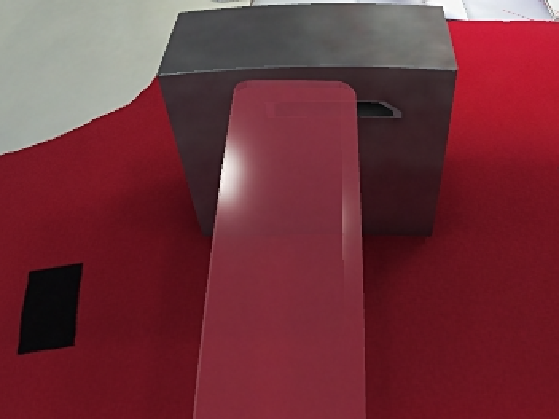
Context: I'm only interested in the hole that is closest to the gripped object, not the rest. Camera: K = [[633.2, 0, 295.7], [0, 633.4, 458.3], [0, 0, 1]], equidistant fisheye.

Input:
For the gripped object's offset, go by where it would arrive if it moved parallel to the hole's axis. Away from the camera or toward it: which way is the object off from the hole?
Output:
toward
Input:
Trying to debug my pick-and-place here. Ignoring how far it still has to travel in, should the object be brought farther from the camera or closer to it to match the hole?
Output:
Farther
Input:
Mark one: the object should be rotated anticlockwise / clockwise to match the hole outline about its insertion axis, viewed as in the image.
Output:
anticlockwise
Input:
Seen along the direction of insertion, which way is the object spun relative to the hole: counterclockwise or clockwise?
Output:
It's spun clockwise.
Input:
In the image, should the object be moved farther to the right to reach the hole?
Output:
Yes
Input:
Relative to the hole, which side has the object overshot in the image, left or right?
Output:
Left
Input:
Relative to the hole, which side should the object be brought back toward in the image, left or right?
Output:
Right
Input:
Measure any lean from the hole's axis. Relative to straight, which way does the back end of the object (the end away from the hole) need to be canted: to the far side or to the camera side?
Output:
Camera side
